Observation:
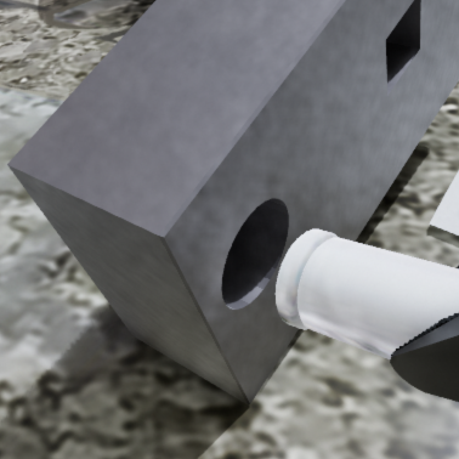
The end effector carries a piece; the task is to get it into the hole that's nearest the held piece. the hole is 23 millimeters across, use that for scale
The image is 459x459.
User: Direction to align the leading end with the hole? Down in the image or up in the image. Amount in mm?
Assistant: 0 mm
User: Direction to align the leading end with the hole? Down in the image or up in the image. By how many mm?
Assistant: 0 mm
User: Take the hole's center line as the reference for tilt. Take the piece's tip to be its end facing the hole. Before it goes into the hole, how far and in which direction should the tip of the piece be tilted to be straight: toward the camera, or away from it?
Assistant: 8° toward the camera
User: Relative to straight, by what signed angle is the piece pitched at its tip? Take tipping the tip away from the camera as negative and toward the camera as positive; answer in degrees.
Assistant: -8°
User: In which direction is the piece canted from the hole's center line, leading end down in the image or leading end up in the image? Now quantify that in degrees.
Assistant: 6° down
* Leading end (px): (302, 276)
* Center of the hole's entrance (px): (256, 254)
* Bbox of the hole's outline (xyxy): [221, 198, 288, 309]
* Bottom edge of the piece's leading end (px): (285, 323)
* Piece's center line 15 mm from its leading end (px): (379, 301)
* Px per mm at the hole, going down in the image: 5.2
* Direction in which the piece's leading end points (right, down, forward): [-0.70, -0.23, 0.67]
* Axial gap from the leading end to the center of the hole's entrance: 10 mm
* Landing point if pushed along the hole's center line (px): (256, 256)
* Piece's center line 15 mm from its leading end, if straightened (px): (379, 310)
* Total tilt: 10°
